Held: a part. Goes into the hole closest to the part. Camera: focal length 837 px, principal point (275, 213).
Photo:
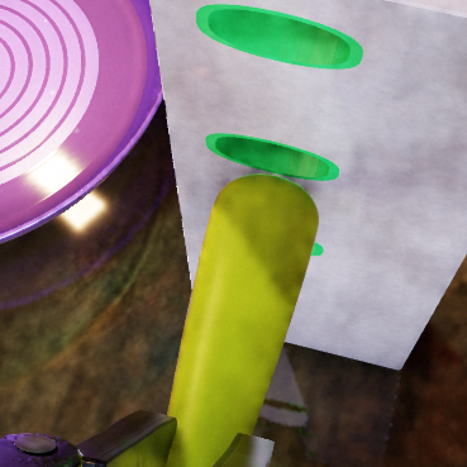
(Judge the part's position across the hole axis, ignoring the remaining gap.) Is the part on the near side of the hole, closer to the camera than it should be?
No
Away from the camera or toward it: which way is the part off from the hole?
away
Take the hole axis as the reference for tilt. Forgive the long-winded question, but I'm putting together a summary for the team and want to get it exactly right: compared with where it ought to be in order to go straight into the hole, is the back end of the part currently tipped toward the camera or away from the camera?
Toward
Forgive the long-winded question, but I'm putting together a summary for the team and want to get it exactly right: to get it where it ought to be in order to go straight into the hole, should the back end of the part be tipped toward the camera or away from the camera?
Away
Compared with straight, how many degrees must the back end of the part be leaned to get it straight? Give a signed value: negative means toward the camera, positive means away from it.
+7°
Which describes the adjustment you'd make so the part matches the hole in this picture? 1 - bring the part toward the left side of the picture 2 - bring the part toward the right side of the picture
1
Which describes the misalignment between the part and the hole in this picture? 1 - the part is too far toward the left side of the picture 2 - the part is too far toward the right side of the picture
2
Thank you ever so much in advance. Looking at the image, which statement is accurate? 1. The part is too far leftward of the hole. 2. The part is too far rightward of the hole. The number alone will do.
2
